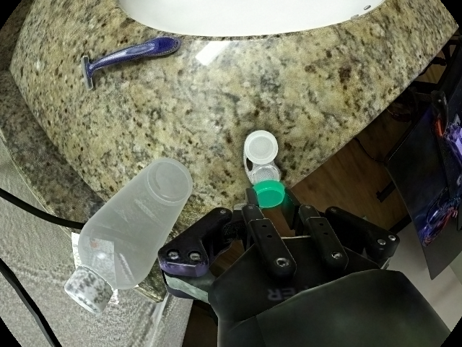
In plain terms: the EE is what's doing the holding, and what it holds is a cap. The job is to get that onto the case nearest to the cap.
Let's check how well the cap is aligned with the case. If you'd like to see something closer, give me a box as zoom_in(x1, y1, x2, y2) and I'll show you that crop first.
zoom_in(220, 130, 320, 230)
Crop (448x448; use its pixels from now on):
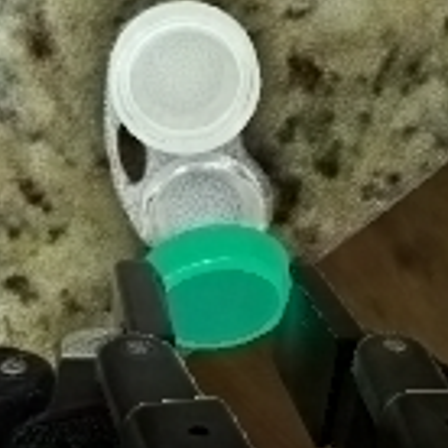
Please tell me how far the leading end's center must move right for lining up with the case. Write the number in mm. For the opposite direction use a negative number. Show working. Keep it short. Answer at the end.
Leading end at (213, 274), case at (205, 220)
Gap along the axis ≈ 16.7 mm
Pushed straight on, it lands at (207, 235)
Its miss has a component of 0.2 px right
Scale that way ≈ 4.53 px/mm
Offset = 0.2 / 4.53 = 0.0 mm
=> 0.0
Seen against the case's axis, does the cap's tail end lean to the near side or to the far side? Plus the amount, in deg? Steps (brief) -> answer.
If it were straight, the cap would be seen about 32° from end-on
It's seen about 52° from end-on
Its tail end leans 52 - 32 = 20° to the far side, so its leading end points to the near side
=> 20° to the far side
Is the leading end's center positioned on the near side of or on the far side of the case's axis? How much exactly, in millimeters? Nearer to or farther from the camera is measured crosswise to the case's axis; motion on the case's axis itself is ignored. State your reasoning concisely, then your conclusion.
Leading end at (213, 274), case at (205, 220)
Gap along the axis ≈ 16.7 mm
Pushed straight on, it lands at (207, 235)
Its miss has a component of 15.4 px to the far side
Scale that way ≈ 4.0 px/mm
Offset = 15.4 / 4.0 = 3.8 mm
=> 3.8 mm to the far side
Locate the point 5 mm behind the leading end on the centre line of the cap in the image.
(216, 294)
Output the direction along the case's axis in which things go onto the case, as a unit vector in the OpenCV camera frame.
[0.09, -0.44, 0.90]
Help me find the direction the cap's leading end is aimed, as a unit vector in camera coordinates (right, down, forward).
[0.01, -0.72, 0.70]
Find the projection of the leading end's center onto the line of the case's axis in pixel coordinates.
(210, 258)
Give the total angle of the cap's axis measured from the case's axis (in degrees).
20
